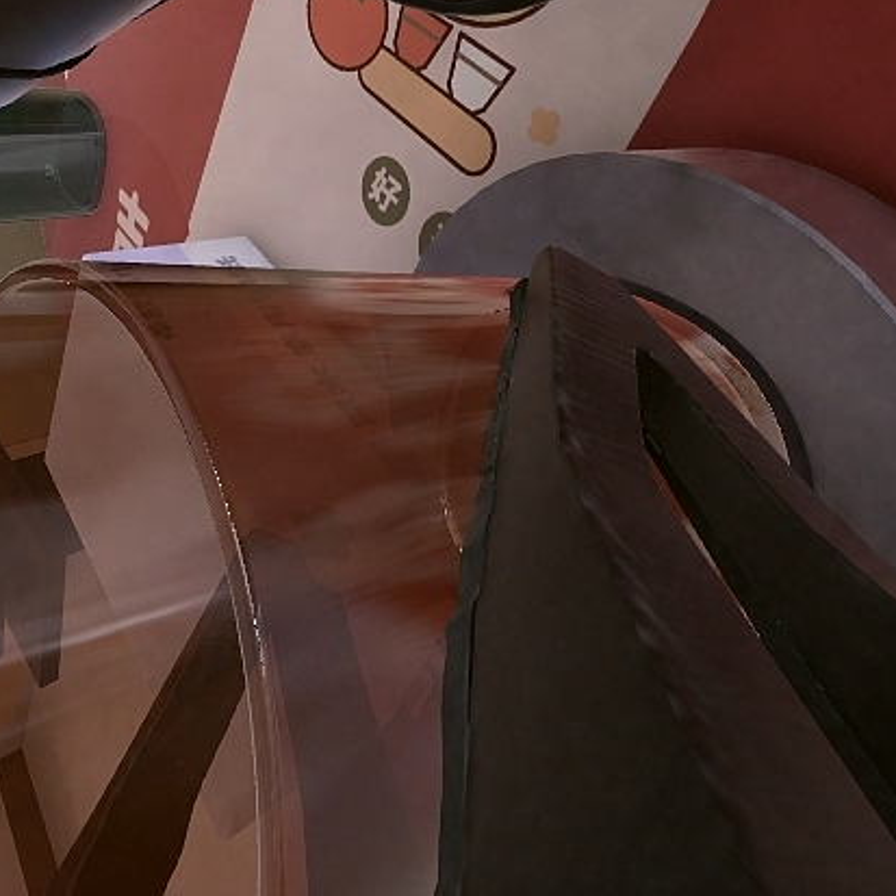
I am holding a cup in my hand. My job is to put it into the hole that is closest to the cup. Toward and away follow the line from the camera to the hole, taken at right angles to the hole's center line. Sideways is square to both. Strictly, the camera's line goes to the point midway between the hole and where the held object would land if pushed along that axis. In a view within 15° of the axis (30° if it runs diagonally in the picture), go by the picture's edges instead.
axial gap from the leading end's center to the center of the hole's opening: 4 mm
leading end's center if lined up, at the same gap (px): [589, 472]
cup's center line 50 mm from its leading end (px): [374, 549]
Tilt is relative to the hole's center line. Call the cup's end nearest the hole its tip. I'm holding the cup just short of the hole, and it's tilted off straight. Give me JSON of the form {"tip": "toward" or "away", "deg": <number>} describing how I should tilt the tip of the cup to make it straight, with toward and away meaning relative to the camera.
{"tip": "toward", "deg": 6}
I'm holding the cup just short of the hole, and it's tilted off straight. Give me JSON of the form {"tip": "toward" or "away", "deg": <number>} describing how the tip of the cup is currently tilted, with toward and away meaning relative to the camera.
{"tip": "away", "deg": 6}
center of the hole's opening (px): [602, 465]
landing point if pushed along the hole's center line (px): [602, 465]
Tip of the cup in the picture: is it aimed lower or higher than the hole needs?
lower
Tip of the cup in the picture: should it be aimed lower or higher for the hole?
higher
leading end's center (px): [590, 472]
